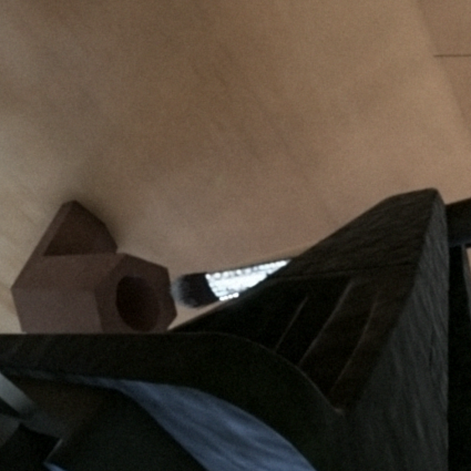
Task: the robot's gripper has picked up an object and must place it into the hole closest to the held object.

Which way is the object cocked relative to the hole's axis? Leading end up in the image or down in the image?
Down
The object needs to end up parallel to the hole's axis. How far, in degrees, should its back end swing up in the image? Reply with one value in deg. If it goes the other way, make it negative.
-12
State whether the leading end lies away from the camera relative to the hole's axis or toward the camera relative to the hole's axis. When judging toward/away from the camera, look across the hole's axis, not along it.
Away
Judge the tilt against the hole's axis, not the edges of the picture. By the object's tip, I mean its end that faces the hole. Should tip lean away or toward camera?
away
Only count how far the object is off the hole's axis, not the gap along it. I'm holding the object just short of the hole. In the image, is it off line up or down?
up
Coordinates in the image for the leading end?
(174, 297)
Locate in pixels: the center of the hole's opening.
(138, 304)
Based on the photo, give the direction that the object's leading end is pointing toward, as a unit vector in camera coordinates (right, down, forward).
[-0.78, 0.20, 0.60]
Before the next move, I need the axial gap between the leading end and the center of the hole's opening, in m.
0.0038 m
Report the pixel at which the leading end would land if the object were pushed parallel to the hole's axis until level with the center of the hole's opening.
(165, 296)
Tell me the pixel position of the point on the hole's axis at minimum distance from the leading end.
(147, 304)
